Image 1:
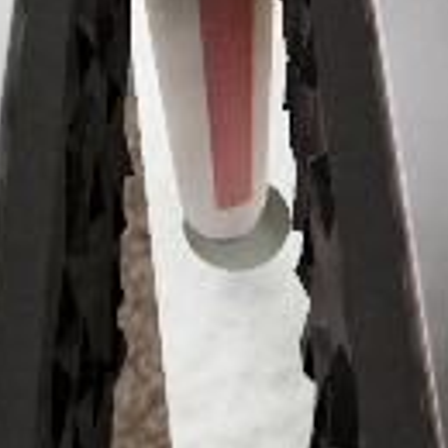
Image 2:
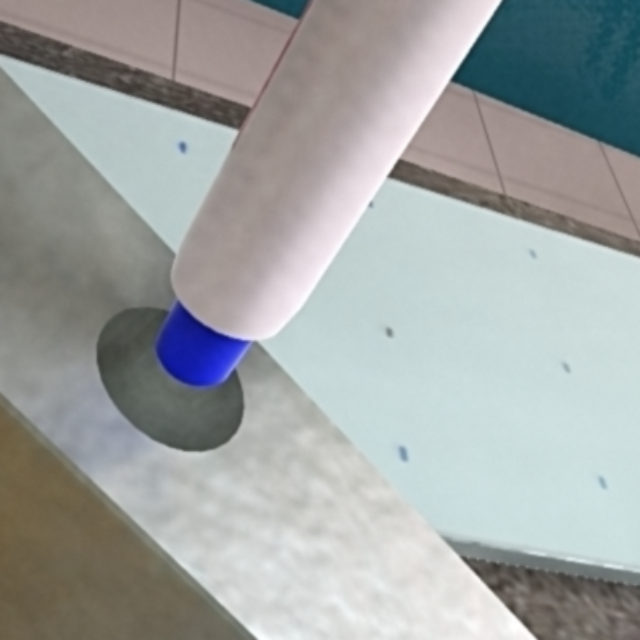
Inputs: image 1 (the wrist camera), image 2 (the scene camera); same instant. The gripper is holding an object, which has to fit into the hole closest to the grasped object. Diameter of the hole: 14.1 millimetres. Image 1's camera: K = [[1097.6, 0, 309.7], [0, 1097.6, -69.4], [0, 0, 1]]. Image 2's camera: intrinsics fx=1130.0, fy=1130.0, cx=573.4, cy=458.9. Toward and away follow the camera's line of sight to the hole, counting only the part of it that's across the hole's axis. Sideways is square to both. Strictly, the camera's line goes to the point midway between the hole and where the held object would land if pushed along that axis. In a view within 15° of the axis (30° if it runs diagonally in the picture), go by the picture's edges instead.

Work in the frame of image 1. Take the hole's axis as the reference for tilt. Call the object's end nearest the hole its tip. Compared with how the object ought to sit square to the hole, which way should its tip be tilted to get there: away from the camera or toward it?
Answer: Toward it

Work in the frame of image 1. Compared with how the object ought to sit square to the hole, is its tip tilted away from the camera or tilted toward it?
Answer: Away from the camera

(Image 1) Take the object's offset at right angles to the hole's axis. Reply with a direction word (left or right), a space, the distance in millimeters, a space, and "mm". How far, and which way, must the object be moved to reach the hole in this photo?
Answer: right 2 mm
